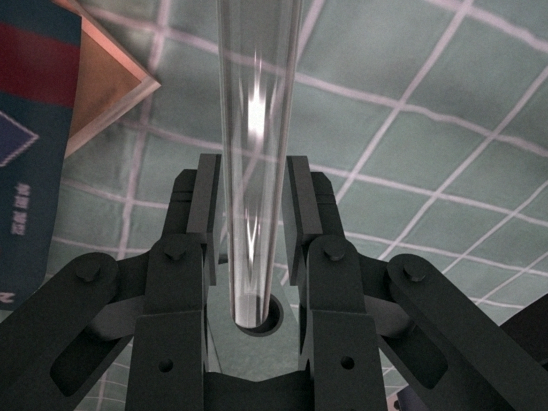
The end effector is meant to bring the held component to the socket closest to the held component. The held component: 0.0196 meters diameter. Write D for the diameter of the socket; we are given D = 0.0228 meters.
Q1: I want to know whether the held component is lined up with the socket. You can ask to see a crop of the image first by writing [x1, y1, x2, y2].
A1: [160, 180, 340, 360]
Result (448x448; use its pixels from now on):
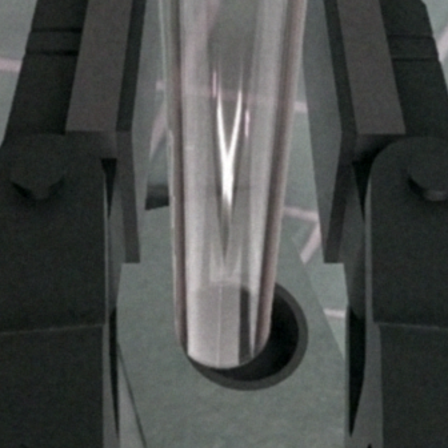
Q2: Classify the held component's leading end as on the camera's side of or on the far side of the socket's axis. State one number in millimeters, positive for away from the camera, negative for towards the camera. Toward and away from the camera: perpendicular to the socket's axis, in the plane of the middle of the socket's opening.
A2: -1.6
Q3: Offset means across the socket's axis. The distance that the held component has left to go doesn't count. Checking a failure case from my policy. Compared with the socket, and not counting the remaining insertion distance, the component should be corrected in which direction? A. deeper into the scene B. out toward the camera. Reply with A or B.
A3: A
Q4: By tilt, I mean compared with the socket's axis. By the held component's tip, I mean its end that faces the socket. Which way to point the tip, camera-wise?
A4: Toward the camera.
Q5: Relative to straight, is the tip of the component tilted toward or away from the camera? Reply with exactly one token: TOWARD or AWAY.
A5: AWAY
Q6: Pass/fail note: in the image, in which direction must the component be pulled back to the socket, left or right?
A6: Right
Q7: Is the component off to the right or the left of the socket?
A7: It's off to the left.
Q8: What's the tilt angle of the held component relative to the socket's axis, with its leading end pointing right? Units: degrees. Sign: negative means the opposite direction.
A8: 5
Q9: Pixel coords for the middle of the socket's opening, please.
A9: (244, 329)
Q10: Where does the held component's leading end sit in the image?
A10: (222, 324)
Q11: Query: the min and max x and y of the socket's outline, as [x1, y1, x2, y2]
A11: [188, 281, 298, 381]
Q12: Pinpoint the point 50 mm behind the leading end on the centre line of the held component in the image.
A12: (227, 189)
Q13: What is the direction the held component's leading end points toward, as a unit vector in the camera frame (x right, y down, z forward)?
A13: [-0.06, 0.64, 0.76]
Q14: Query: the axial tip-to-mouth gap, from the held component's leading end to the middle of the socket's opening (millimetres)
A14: 2.7 mm
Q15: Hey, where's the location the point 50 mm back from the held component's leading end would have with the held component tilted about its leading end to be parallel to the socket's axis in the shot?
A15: (255, 173)
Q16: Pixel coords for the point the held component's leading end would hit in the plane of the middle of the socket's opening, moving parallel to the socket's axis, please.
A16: (221, 330)
